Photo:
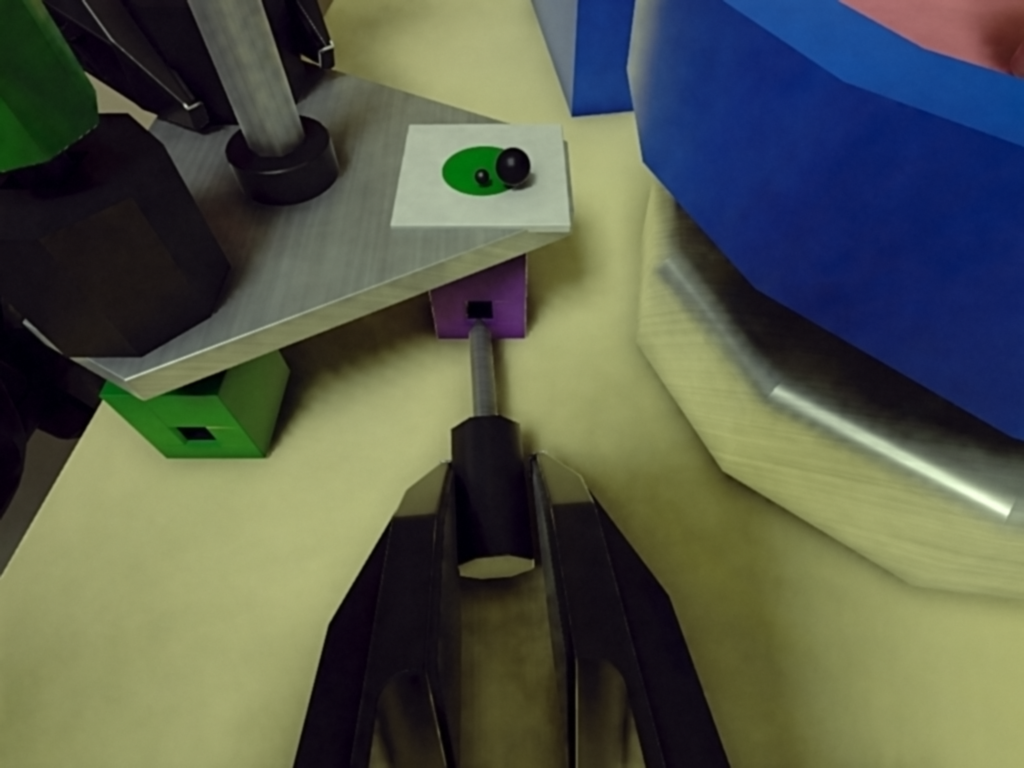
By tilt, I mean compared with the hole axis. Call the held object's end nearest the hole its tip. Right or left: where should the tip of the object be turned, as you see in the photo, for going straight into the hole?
right
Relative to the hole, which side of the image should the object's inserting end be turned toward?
Right
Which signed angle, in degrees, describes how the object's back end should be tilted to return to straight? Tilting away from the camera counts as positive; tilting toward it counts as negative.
-2°
